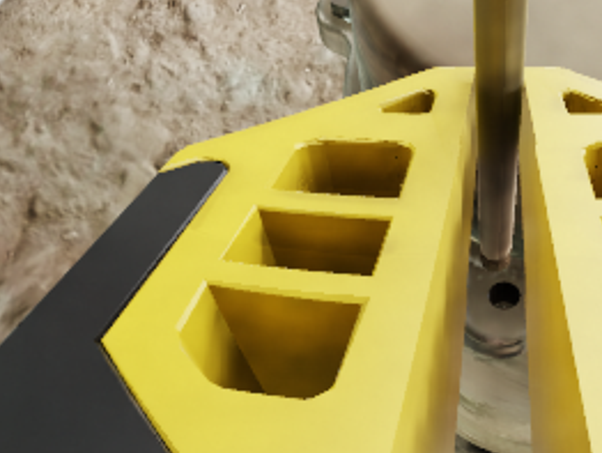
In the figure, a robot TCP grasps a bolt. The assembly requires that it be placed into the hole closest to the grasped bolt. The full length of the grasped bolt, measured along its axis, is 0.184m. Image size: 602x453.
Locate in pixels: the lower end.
(495, 259)
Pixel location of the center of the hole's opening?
(504, 295)
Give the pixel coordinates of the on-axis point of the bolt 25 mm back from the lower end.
(496, 209)
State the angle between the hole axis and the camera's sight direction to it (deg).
24
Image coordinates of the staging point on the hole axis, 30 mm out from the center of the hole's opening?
(506, 219)
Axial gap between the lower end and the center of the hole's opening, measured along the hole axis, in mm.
8.2 mm
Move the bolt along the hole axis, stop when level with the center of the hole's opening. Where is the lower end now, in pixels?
(495, 278)
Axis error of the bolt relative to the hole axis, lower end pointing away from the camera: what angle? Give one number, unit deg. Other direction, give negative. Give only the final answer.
8
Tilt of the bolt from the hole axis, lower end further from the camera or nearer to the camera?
Further
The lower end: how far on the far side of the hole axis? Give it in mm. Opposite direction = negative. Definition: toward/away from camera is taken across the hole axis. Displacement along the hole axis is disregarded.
3.7
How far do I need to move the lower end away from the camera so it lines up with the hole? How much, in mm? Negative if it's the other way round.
-3.7
